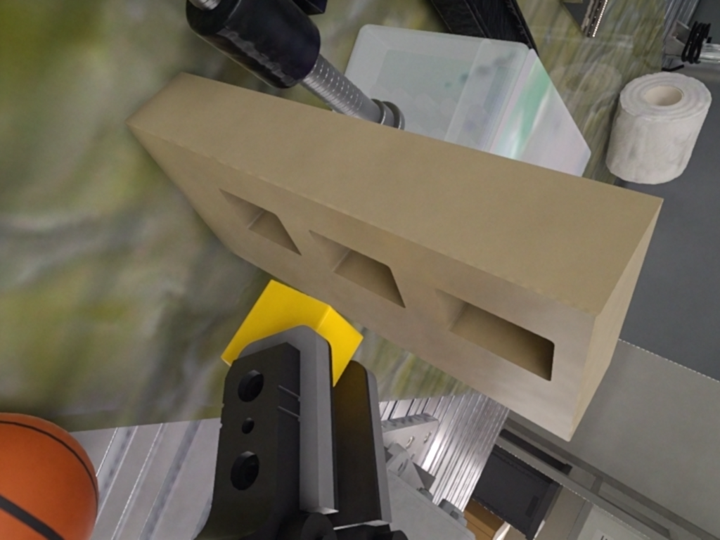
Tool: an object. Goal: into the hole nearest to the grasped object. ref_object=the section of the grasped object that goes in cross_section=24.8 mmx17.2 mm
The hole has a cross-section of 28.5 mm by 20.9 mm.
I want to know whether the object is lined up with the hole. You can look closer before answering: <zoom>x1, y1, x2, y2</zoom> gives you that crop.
<zoom>230, 160, 430, 360</zoom>
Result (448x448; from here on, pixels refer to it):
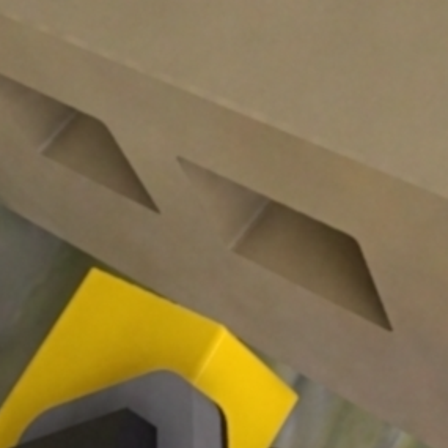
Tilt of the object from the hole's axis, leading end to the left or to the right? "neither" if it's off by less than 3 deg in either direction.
left
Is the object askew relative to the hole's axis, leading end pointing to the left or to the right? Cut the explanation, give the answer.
left
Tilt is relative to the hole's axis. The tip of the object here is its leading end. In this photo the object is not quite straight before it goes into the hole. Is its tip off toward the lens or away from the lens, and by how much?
Toward the lens, 4°
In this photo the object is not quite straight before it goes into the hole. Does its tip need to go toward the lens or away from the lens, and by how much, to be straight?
Away from the lens, 4°
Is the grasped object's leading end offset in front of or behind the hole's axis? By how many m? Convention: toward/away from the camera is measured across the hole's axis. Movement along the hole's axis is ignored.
in front, 0.001 m
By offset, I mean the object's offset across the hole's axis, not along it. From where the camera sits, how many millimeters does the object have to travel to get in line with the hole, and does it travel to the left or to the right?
2 mm, to the right
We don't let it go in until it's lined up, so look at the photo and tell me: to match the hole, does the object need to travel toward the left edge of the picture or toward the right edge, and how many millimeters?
Toward the right edge, 2 mm
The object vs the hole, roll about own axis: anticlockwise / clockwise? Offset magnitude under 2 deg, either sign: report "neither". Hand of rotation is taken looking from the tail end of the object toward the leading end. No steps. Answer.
anticlockwise
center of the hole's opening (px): (284, 244)
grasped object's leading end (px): (194, 330)
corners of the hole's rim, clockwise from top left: (173, 153), (357, 237), (394, 334), (227, 249)
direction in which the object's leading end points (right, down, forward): [0.52, -0.81, 0.26]
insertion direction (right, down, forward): [0.59, -0.74, 0.33]
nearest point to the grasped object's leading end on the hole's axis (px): (206, 342)
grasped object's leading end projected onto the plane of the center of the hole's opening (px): (273, 232)
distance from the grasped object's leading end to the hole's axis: 0.002 m
